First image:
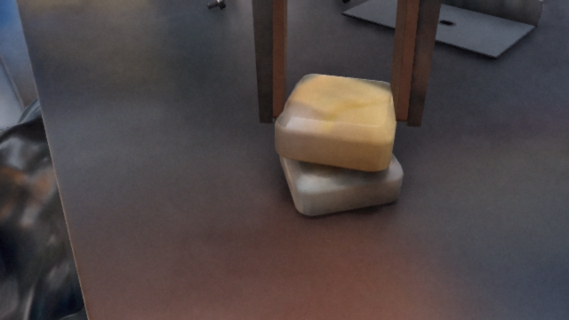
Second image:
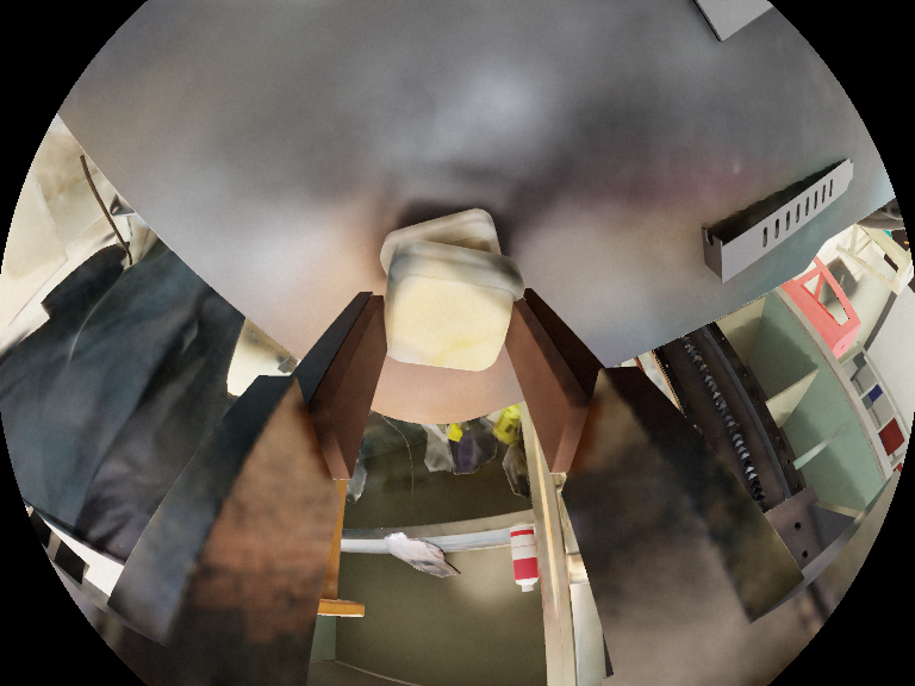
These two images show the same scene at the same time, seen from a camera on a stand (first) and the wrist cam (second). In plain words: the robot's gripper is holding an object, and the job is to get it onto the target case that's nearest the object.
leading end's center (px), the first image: (338, 135)
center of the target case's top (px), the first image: (338, 143)
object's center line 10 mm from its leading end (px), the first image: (340, 107)
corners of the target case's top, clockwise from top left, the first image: (282, 124), (366, 112), (402, 165), (303, 181)
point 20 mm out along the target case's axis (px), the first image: (341, 87)
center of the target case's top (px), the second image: (448, 288)
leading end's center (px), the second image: (447, 297)
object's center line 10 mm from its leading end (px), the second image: (448, 320)
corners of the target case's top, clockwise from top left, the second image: (380, 259), (488, 231), (507, 315), (417, 335)
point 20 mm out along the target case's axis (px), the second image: (449, 338)
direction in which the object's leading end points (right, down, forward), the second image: [-0.04, -0.69, 0.72]
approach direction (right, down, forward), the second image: [-0.03, -0.72, 0.69]
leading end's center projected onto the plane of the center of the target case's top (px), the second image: (447, 290)
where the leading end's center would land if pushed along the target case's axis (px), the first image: (337, 144)
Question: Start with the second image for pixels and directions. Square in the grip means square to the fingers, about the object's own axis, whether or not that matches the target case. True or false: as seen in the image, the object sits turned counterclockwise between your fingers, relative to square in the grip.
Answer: False
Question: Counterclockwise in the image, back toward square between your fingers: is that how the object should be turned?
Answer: Yes
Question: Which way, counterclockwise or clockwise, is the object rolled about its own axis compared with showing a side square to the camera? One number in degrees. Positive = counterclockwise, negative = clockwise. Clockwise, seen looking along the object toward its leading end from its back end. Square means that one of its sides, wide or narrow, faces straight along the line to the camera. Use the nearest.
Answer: -13
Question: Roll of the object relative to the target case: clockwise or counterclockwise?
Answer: clockwise
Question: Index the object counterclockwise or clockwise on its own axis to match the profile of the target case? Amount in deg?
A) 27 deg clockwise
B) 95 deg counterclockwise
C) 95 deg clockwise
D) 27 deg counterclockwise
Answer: D
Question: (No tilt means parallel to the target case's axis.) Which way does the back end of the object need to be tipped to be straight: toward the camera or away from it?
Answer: The back end needs to be tipped away from the camera.
